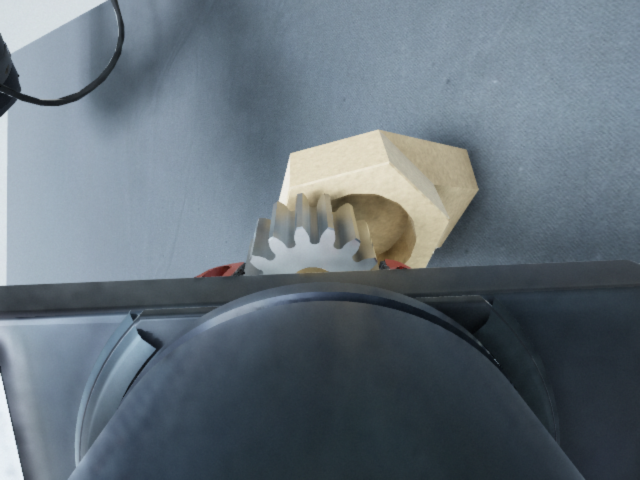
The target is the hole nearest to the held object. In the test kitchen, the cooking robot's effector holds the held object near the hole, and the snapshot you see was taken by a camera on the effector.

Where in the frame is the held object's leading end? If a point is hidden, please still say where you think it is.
[311, 247]
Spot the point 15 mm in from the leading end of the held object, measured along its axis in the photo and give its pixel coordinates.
[312, 270]
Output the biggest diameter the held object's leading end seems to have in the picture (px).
120 px
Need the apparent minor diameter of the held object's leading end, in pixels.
104 px
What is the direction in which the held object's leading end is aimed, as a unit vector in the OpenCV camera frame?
[-0.03, -0.48, 0.88]
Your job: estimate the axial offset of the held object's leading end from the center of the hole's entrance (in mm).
7.9 mm
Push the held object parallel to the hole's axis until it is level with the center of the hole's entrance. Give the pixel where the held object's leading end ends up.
[310, 234]
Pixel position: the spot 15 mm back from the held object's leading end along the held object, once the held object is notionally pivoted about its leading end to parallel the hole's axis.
[312, 276]
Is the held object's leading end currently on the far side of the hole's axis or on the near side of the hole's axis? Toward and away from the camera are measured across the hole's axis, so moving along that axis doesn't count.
Near side
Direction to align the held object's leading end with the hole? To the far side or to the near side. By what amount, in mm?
Far side, 6.3 mm
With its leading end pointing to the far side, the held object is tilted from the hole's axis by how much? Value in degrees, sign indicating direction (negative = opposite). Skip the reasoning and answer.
9
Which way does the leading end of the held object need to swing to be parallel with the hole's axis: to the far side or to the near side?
Near side
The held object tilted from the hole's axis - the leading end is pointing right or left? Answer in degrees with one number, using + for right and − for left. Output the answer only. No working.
-1
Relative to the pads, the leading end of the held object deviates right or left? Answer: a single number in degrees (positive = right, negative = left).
0
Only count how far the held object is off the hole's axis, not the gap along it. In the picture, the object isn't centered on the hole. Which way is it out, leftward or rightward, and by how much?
Leftward, 16.9 mm
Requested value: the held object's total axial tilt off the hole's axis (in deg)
9°
